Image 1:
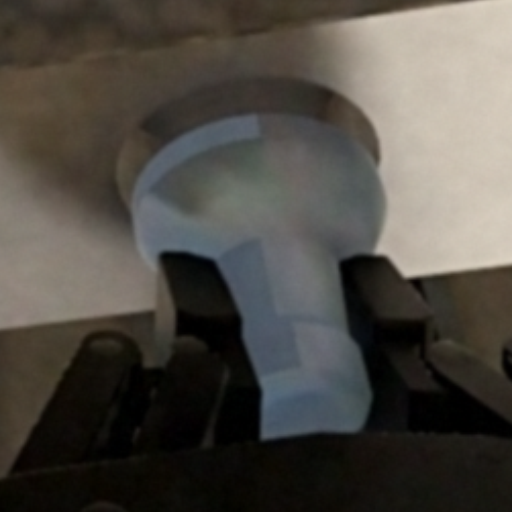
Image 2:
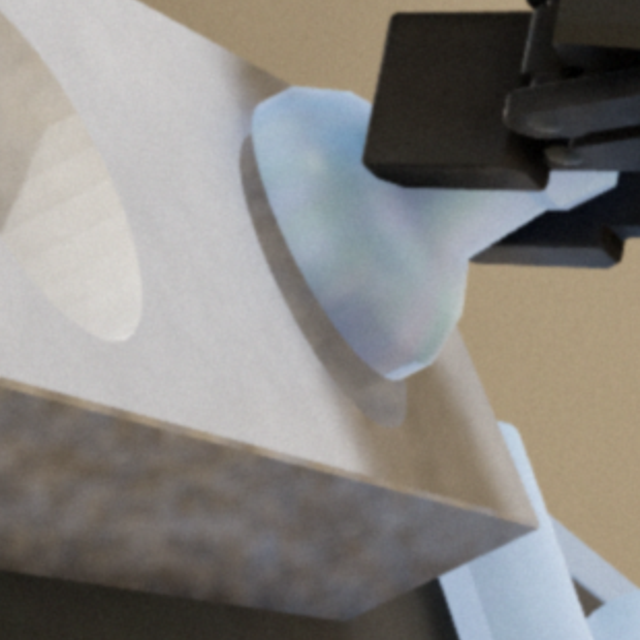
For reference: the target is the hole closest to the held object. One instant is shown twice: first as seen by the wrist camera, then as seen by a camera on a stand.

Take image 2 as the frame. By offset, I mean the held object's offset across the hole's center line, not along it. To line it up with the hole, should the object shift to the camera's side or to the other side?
the camera's side

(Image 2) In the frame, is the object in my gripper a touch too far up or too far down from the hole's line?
up

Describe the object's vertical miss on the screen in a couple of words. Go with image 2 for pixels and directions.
Too far up
